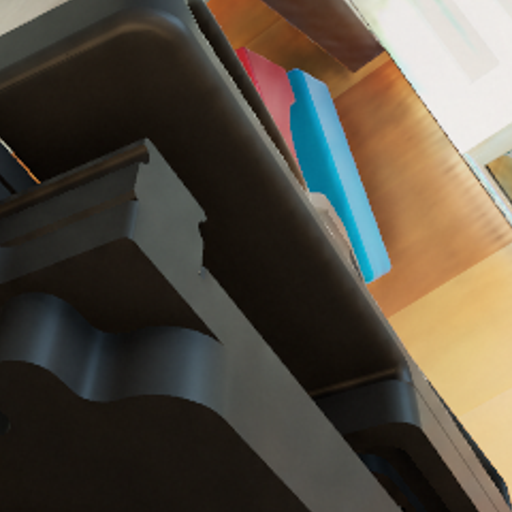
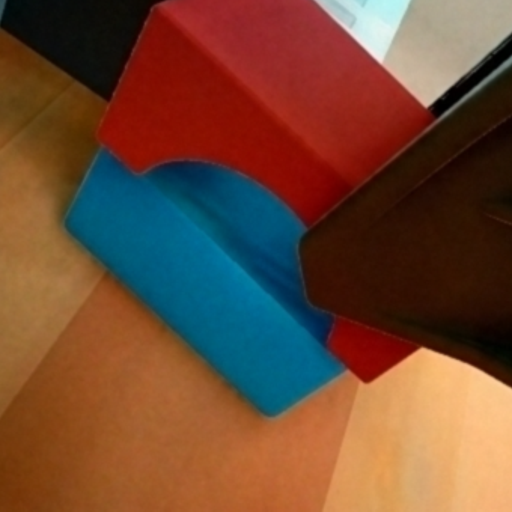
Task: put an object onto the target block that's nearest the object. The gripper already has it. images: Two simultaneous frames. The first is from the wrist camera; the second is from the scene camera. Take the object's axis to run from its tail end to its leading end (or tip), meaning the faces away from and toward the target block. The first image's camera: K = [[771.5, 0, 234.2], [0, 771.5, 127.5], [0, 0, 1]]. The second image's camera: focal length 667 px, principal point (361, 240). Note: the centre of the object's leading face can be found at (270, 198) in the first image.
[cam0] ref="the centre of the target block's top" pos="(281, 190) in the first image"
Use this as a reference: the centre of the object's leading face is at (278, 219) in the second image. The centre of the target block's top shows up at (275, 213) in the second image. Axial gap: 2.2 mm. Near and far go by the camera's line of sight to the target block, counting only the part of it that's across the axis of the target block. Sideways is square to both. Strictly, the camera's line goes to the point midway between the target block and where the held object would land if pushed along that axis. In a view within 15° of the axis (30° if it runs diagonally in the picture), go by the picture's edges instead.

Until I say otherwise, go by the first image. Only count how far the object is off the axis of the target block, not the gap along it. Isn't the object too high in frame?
No
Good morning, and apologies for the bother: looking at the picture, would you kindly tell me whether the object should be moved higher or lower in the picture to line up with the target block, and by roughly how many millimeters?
Higher, by 2.2 mm
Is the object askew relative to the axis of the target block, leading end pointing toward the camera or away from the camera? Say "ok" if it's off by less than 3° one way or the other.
ok
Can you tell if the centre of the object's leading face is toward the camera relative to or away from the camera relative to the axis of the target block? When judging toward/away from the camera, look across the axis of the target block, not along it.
Away
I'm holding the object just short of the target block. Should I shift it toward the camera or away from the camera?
I should shift it toward the camera.
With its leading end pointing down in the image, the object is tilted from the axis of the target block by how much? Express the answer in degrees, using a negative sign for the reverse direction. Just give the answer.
0.5
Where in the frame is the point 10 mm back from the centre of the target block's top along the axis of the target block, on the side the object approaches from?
(269, 189)
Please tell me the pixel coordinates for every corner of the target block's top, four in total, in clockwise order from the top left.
(198, 108), (298, 66), (374, 280), (264, 315)
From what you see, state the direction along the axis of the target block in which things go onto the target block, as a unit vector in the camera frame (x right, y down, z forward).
[0.36, 0.09, 0.93]
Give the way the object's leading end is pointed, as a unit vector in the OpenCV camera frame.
[0.38, 0.10, 0.92]
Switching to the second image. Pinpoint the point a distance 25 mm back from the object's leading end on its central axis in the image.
(353, 134)
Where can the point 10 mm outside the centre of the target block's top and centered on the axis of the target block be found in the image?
(302, 182)
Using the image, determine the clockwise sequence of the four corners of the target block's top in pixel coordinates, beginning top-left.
(104, 136), (210, 77), (412, 275), (350, 370)
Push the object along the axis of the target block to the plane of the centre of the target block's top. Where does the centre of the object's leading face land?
(272, 225)
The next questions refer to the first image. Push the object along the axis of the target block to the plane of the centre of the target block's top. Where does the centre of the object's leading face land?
(273, 198)
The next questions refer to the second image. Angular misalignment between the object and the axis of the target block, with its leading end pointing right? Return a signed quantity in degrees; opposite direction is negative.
0.9
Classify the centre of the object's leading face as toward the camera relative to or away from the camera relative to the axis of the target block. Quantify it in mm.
Toward, 2.8 mm
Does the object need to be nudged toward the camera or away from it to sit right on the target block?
Away from it
